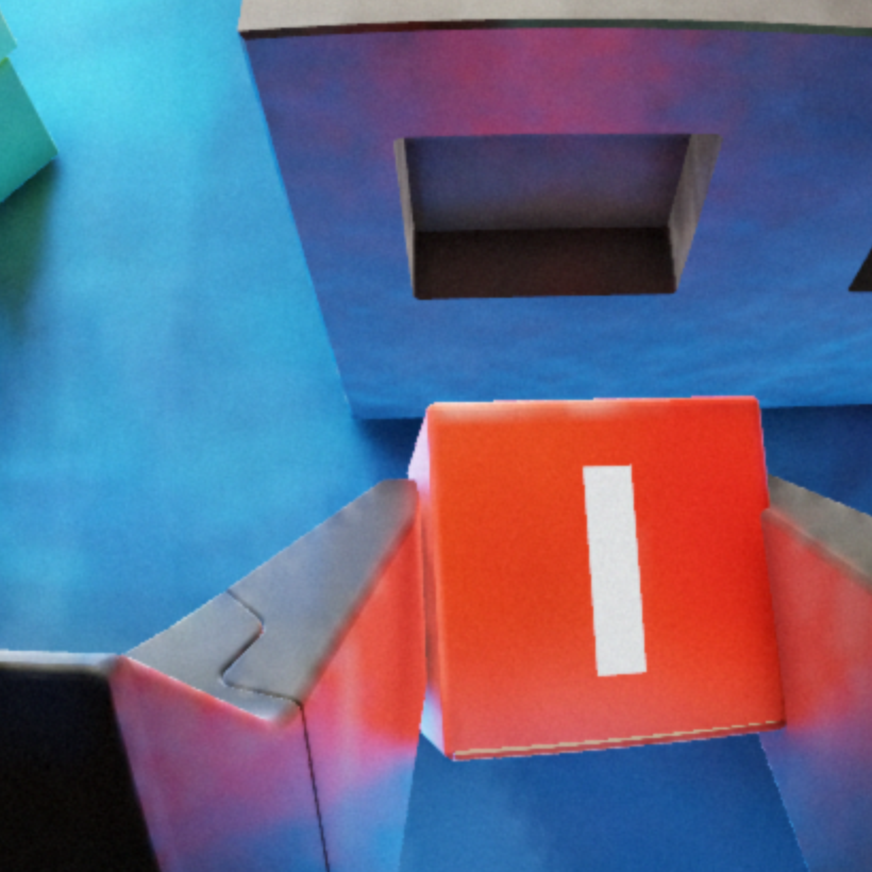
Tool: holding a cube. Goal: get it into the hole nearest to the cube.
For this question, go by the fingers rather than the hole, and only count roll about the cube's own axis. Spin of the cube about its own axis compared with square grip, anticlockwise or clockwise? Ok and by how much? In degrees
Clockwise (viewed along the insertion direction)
clockwise, 7°
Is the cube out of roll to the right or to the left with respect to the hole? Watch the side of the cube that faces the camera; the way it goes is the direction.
right
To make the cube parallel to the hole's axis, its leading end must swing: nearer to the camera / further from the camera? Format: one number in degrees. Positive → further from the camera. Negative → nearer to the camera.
10
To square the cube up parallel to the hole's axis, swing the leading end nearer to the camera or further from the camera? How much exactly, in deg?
further, 10°
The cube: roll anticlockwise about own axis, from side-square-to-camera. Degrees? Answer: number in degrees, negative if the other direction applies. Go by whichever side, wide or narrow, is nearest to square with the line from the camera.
-12
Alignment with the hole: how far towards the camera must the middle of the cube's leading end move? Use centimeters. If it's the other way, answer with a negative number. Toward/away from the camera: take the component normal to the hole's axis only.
-0.56
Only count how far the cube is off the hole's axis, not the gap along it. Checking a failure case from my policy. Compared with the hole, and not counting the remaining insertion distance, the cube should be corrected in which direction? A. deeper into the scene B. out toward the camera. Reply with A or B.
A
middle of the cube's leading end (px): x=565, y=433
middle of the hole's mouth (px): x=552, y=224
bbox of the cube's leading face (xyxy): [407, 393, 761, 465]
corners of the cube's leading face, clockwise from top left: x=426, y=400, x=761, y=393, x=665, y=457, x=407, y=465
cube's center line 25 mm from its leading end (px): x=583, y=687
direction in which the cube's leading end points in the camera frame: [-0.06, -0.97, 0.25]
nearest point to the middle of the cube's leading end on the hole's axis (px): x=567, y=453
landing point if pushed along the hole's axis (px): x=550, y=197
